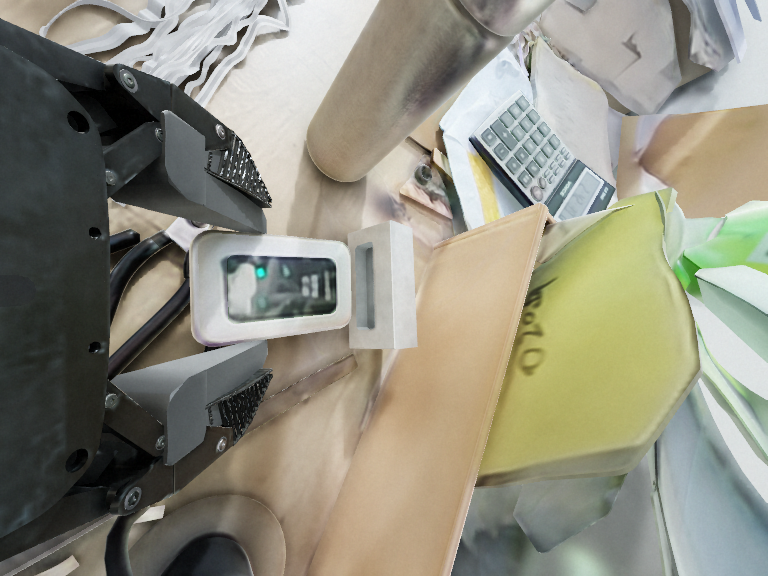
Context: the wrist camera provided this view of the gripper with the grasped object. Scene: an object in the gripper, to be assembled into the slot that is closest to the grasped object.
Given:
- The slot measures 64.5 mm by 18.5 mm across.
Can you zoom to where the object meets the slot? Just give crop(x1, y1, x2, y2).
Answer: crop(130, 190, 430, 490)
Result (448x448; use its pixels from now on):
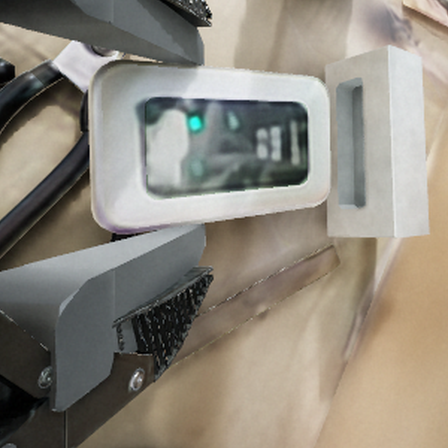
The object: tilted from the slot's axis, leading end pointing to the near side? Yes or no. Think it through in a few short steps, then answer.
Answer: If it were straight, the object would be seen about 48° from end-on
It's seen about 56° from end-on
Its back end leans 56 - 48 = 8° to the far side, so its leading end points to the near side
=> yes
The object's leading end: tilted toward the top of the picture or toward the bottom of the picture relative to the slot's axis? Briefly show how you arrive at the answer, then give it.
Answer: Leading end at (323, 141)
50 mm back along its center line: (224, 143)
If it were straight, that would be at (232, 130)
The difference has a component of 14.4 px toward the bottom of the picture
At about 2.44 px/mm, that's 14.4 / 2.44 = 5.9 mm
Its back end leans asin(5.9 / 50) = 7° that way, so its leading end points toward the top of the picture
=> up
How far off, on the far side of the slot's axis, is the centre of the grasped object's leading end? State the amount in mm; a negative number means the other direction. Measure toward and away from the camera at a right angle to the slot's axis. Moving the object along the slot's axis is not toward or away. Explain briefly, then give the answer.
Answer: Leading end at (323, 141), slot at (350, 143)
Gap along the axis ≈ 10.5 mm
Pushed straight in, it lands at (339, 142)
Its miss has a component of 11.0 px to the far side
Scale that way ≈ 1.42 px/mm
Offset = 11.0 / 1.42 = 7.7 mm
=> +7.7
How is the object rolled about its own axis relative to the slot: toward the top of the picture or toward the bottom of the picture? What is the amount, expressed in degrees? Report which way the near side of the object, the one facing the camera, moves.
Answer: down, 7°
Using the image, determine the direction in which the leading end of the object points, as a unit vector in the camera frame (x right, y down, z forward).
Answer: [0.75, -0.03, 0.66]
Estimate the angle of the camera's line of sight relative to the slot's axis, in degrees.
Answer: 44°
